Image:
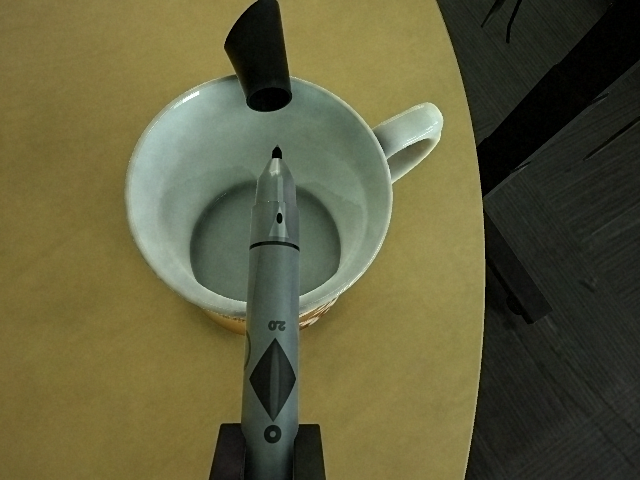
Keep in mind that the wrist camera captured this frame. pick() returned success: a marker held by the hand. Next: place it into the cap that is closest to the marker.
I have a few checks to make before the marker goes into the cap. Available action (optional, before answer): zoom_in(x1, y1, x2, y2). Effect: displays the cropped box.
zoom_in(200, 20, 380, 200)
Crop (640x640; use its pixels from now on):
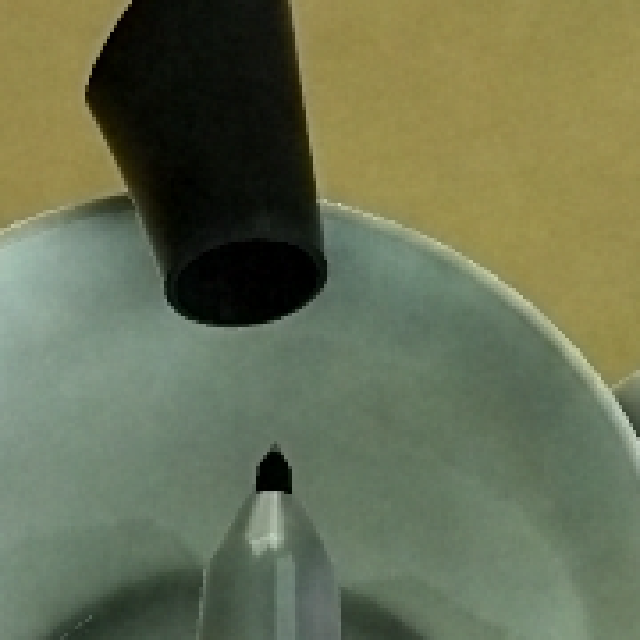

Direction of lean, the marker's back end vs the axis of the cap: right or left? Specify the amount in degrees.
10° left

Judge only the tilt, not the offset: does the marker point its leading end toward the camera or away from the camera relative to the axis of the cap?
Away

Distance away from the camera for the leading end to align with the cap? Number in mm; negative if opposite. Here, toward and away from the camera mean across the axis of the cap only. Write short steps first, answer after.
Leading end at (275, 441), cap at (247, 282)
Gap along the axis ≈ 18.7 mm
Pushed straight in, it lands at (246, 266)
Its miss has a component of 16.3 px toward the camera
Scale that way ≈ 6.04 px/mm
Offset = 16.3 / 6.04 = 2.7 mm
=> 2.7

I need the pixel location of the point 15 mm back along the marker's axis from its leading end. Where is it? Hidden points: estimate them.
(271, 586)

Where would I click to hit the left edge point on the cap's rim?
(175, 293)

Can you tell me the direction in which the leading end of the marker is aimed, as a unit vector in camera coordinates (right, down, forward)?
[-0.01, -0.94, 0.33]

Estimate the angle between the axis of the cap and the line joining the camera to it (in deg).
57

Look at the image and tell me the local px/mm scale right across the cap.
10.3

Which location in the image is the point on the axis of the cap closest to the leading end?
(275, 454)

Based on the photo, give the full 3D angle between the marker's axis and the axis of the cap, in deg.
10

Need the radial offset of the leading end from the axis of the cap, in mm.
2.7
